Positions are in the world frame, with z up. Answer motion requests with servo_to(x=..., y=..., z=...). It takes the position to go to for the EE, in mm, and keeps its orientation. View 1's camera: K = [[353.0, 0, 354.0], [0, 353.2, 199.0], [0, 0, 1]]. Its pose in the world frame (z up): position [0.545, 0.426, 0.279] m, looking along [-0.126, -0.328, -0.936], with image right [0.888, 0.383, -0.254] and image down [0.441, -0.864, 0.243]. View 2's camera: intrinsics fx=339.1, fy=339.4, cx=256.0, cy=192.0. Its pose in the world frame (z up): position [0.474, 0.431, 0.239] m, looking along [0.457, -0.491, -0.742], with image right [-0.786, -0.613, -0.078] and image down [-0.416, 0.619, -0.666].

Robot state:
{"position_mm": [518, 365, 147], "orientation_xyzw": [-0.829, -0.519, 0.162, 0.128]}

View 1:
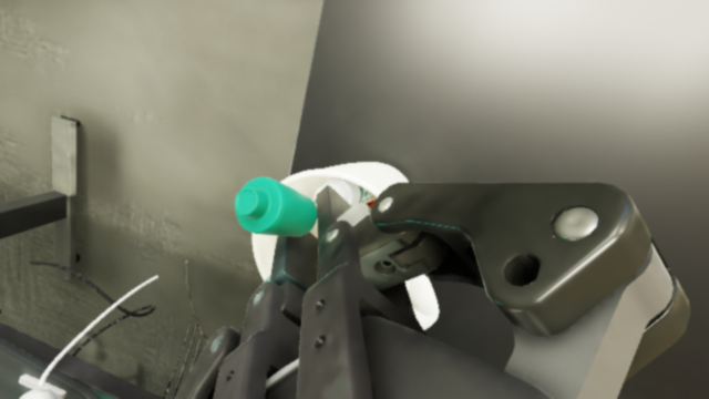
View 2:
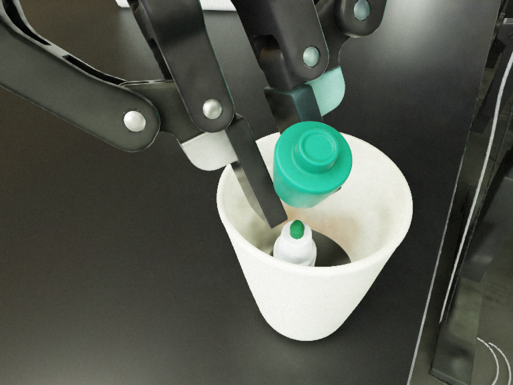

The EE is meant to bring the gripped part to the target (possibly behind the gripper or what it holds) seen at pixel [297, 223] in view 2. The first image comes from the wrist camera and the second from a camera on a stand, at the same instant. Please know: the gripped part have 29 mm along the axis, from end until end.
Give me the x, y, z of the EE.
[518, 365, 147]

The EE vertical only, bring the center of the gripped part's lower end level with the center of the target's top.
servo_to(x=518, y=365, z=127)

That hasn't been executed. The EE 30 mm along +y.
servo_to(x=518, y=395, z=147)
